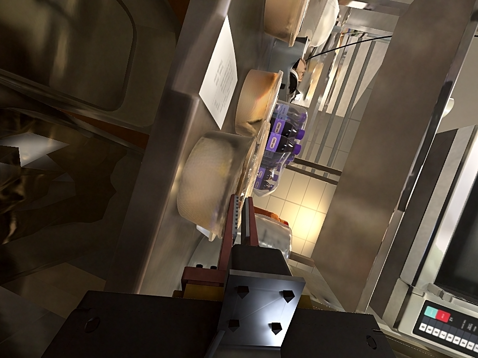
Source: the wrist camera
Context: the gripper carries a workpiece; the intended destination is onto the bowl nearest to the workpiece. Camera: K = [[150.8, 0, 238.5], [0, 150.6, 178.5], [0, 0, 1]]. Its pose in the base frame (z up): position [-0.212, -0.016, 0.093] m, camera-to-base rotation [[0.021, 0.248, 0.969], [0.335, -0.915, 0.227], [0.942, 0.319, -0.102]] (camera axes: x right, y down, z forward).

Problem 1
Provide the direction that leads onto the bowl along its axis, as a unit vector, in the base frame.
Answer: [0.00, 0.00, -1.00]

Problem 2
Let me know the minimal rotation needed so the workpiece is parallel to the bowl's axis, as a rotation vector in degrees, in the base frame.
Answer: [1, 2, 0]

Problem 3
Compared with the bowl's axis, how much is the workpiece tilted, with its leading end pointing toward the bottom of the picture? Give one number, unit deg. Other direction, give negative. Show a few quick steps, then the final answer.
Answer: Leading end at (250, 175)
10 mm back along its center line: (257, 177)
If it were straight, that would be at (257, 177)
The difference has a component of 0.2 px toward the top of the picture
At about 0.71 px/mm, that's 0.2 / 0.71 = 0.3 mm
Its tail end leans asin(0.3 / 10) = 2° that way, so its leading end points toward the bottom of the picture
Answer: 2

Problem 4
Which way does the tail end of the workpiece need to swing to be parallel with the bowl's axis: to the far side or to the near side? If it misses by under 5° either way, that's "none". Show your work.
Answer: If it were straight, the workpiece would be seen about 88° from end-on
It's seen about 86° from end-on
Its tail end leans 88 - 86 = 2° to the near side, so its leading end points to the far side
Answer: none

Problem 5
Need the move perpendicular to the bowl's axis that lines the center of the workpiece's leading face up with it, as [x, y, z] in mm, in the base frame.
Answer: [4.6, -19.8, 0.0]
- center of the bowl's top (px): (240, 187)
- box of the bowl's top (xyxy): [220, 136, 256, 239]
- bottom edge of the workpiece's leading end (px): (234, 226)
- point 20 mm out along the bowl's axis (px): (253, 192)
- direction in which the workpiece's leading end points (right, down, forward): [-0.95, -0.29, 0.14]
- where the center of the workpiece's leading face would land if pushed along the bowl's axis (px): (245, 173)
